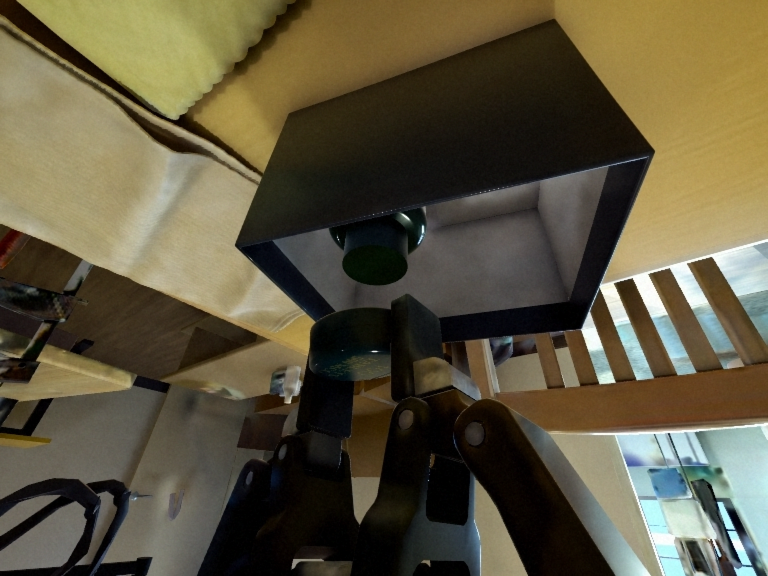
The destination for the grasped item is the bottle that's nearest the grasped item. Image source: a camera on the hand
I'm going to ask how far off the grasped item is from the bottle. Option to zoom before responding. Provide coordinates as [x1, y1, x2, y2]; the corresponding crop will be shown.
[260, 190, 460, 390]
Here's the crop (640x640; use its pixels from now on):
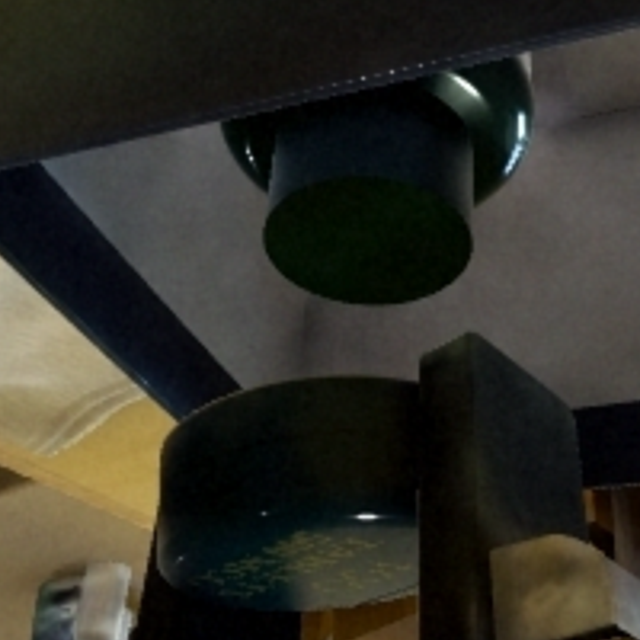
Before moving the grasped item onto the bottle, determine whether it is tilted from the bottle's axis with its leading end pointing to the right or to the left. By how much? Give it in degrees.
Left, 9°
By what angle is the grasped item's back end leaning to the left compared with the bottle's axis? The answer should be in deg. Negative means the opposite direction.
-9
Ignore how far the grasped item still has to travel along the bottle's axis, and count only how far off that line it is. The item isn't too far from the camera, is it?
No, it isn't.
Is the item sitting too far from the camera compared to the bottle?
No
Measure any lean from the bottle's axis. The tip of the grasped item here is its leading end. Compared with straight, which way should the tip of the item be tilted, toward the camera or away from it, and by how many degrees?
Away from the camera, 4°
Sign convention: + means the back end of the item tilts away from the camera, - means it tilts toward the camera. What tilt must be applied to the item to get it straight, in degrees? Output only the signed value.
-4
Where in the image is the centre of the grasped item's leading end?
(324, 444)
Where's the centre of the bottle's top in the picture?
(367, 246)
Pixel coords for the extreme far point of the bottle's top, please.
(362, 306)
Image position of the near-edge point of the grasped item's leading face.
(329, 372)
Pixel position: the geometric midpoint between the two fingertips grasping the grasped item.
(355, 438)
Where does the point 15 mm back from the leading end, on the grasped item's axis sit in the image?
(333, 565)
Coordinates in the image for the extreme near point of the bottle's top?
(374, 175)
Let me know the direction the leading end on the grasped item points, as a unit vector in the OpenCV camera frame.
[-0.11, -0.86, 0.49]
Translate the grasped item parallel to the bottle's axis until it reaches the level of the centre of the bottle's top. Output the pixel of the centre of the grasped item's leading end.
(343, 222)
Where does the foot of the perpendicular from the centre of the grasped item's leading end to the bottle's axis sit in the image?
(353, 464)
